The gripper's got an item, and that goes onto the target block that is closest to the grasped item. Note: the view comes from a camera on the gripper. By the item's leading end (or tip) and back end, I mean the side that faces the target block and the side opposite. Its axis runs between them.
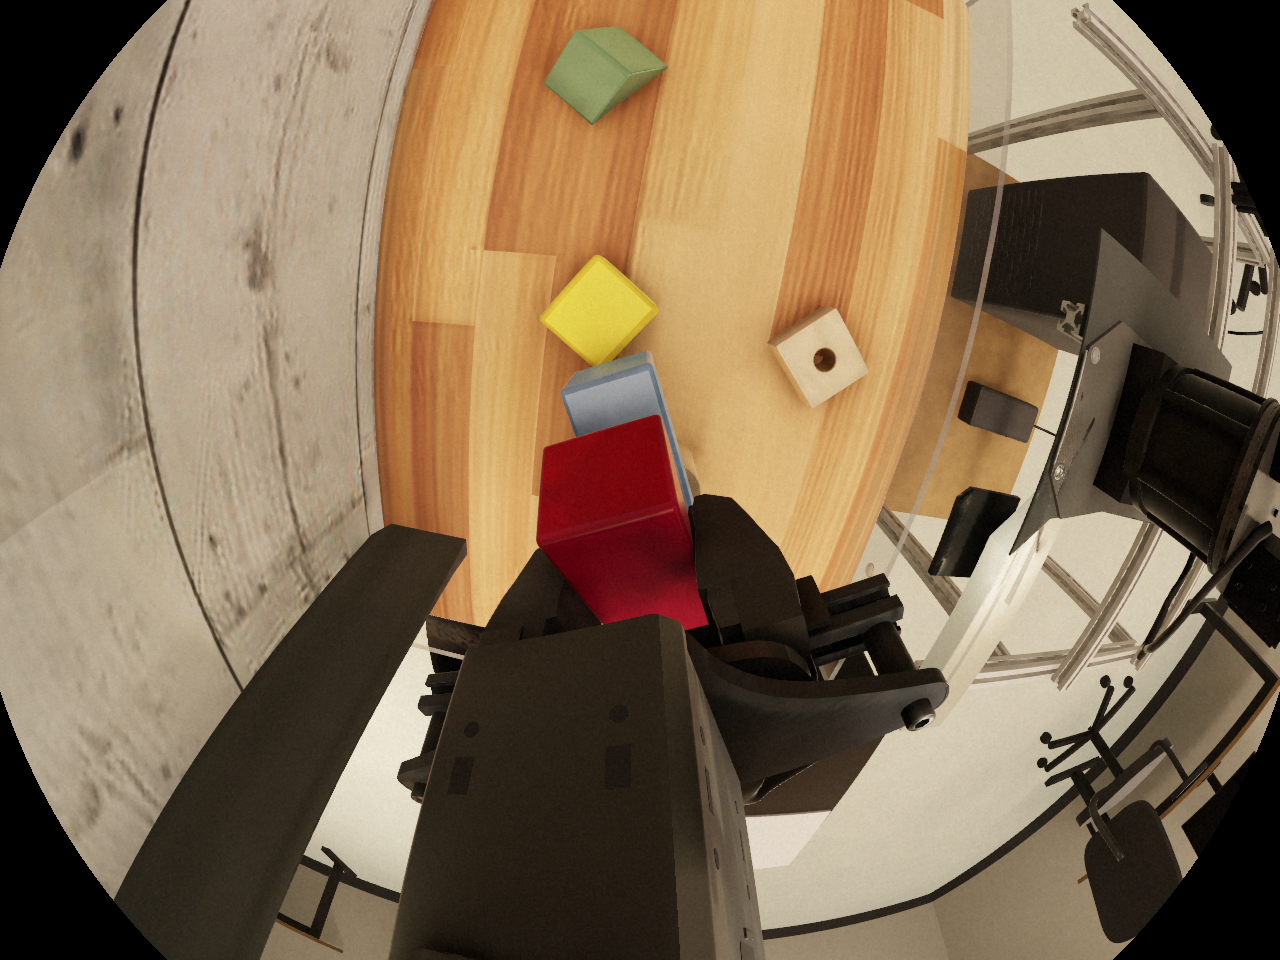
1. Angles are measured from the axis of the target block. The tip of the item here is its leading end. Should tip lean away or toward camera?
away
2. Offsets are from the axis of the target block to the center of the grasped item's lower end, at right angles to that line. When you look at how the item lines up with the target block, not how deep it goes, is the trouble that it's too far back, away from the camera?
Yes
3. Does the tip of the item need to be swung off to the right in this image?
Yes.
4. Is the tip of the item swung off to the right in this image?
No.
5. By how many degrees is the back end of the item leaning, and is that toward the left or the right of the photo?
7°, toward the right.
